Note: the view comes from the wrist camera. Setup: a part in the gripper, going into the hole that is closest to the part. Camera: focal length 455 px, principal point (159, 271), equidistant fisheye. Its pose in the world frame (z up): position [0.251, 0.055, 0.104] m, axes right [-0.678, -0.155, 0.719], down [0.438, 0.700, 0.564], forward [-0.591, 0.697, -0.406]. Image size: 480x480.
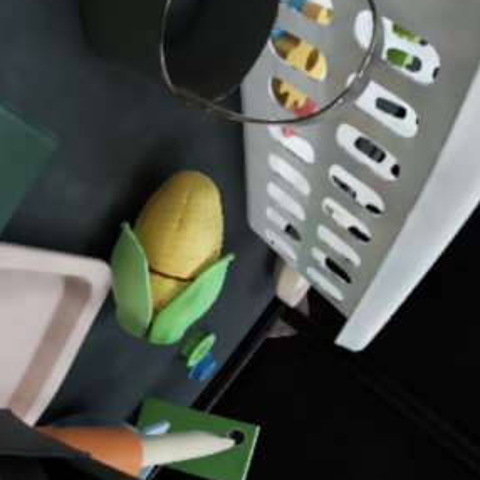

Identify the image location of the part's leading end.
(223, 439)
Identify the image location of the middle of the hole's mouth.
(236, 437)
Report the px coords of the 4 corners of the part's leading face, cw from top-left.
(212, 432), (235, 440), (233, 446), (211, 439)
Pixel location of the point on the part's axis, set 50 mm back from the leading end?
(163, 448)
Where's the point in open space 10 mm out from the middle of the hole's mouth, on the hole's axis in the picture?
(235, 437)
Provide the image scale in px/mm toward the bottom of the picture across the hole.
1.2
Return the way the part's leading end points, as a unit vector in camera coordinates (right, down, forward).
[0.59, 0.23, 0.77]
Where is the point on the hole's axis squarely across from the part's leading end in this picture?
(214, 437)
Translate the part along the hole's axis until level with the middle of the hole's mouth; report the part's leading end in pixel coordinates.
(241, 438)
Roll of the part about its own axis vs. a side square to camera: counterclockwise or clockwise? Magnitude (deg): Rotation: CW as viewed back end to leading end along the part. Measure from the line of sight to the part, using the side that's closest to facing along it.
clockwise, 26°
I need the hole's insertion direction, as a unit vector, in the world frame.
[-0.54, 0.84, 0.00]
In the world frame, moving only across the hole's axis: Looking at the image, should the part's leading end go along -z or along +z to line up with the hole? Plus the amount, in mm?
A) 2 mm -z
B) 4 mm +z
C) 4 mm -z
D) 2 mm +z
C
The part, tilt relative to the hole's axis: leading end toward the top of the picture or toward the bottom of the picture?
up
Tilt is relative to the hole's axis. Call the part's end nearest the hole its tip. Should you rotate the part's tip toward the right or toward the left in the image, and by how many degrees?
Toward the left, 22°
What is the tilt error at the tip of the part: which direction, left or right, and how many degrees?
Right, 22°
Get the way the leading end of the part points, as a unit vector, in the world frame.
[-0.75, 0.61, 0.24]
